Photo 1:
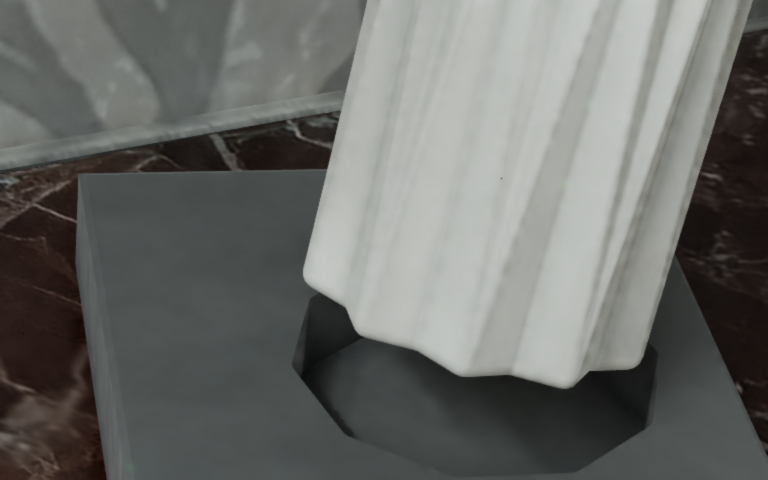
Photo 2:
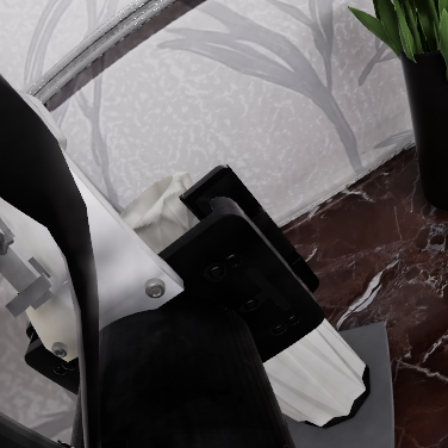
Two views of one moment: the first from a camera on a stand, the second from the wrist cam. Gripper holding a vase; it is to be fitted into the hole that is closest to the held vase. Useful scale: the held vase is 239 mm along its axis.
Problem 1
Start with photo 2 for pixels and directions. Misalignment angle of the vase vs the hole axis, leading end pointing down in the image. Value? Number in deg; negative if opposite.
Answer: 12
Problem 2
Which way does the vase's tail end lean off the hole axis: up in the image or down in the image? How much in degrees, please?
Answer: up, 12°
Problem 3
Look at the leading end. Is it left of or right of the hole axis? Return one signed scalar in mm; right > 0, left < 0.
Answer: 2.8
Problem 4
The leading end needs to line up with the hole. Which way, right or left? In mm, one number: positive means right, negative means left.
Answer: -2.8
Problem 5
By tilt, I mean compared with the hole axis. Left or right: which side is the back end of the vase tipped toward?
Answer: Left
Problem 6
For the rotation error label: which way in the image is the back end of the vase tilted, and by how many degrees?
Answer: Left, 7°
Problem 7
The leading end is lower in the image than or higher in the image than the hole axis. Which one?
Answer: lower
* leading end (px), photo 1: (472, 307)
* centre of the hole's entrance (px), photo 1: (477, 359)
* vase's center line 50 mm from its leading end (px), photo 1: (526, 109)
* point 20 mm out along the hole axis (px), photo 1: (487, 290)
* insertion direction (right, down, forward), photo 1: [-0.09, 0.82, 0.56]
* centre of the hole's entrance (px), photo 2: (327, 386)
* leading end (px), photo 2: (326, 386)
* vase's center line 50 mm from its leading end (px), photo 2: (302, 367)
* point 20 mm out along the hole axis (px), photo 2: (322, 382)
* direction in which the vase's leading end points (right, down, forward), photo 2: [0.64, 0.74, 0.18]
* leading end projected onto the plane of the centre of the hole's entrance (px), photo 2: (330, 389)
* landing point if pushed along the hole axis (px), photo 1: (463, 369)
